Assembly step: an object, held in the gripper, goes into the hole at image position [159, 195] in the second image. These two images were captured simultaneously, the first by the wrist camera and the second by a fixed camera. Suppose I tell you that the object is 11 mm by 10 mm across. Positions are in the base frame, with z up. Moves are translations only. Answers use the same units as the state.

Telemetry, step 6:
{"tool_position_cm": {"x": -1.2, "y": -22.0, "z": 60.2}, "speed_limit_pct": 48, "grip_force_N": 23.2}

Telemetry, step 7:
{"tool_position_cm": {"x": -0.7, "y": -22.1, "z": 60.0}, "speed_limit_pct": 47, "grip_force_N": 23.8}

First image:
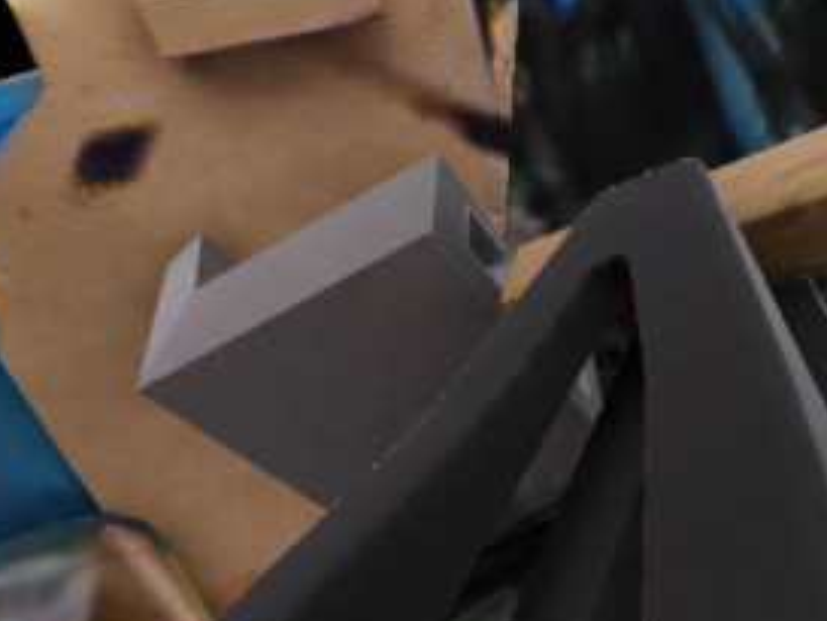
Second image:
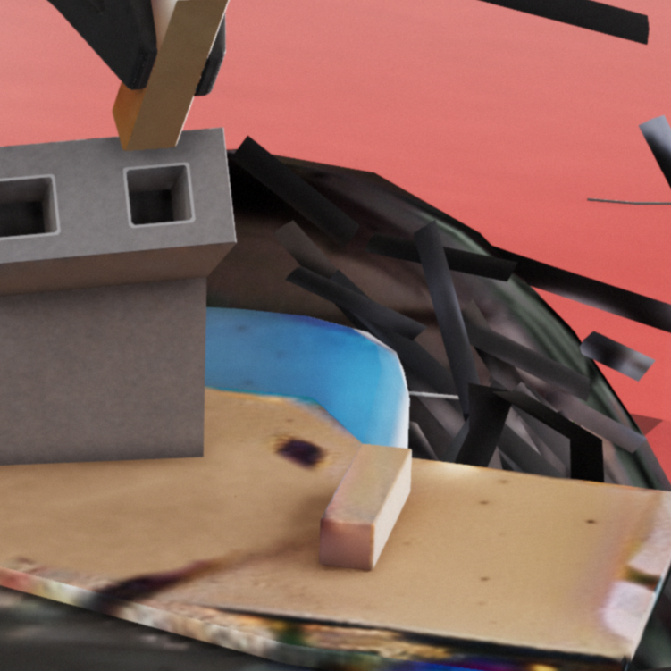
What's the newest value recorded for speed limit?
47%
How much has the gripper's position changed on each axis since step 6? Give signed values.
{"x": 0.5, "y": -0.1, "z": -0.2}
